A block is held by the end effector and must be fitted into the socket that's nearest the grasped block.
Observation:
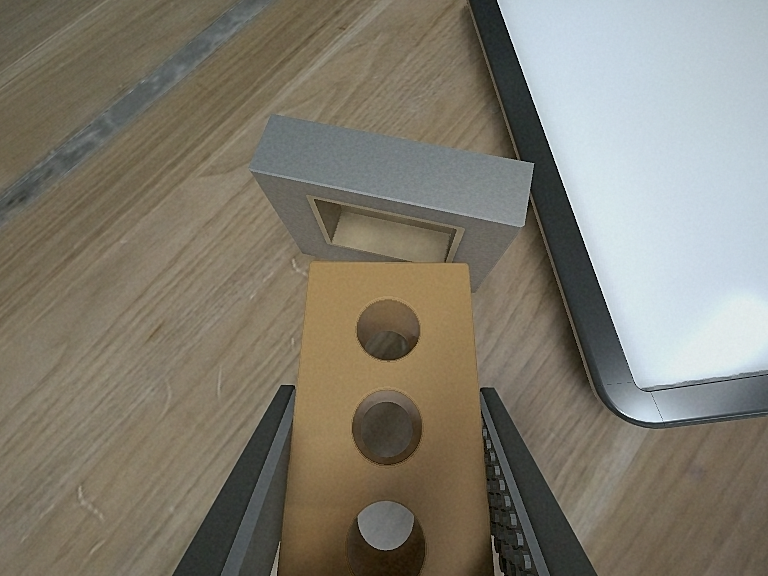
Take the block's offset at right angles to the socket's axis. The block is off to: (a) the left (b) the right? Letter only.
b
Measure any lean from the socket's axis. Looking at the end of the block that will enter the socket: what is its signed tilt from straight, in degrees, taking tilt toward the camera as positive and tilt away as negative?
-7°
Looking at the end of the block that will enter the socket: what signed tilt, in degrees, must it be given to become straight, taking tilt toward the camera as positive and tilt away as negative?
7°
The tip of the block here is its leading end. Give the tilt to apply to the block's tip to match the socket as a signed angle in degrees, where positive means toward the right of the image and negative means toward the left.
+13°
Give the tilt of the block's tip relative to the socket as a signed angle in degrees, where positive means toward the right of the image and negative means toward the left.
-13°
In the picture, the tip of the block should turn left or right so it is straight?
right
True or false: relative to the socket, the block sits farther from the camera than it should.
False
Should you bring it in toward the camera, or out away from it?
Out away from it
